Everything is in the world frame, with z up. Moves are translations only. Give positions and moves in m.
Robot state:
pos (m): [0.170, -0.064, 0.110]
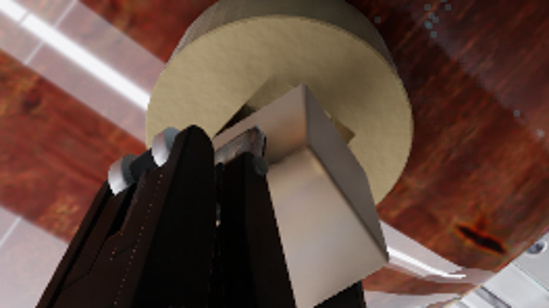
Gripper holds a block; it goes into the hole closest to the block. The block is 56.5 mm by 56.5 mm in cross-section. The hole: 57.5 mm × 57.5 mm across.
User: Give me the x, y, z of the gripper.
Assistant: [0.170, -0.064, 0.110]
